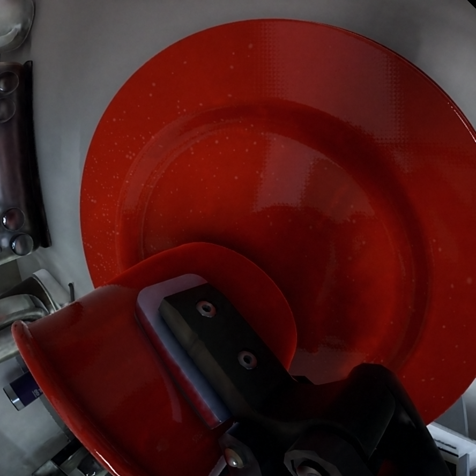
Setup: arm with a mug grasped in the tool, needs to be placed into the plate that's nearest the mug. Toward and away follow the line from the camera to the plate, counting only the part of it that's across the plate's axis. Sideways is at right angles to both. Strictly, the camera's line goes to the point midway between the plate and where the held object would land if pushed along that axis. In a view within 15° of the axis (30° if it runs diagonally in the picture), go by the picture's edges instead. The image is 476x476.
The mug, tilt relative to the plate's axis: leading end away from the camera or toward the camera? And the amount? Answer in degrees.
toward, 5 degrees
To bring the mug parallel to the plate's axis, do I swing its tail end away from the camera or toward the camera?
toward
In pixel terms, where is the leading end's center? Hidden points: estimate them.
[222, 314]
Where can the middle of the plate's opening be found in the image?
[229, 308]
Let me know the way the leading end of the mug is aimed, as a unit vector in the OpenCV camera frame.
[0.61, -0.44, 0.66]
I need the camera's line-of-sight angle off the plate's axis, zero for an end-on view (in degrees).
44 degrees
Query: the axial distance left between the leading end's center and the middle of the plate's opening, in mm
5.9 mm
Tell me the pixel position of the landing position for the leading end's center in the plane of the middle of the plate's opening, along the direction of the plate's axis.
[228, 308]
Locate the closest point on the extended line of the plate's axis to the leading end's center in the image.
[223, 314]
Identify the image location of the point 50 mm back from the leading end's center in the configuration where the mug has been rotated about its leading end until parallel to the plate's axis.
[152, 381]
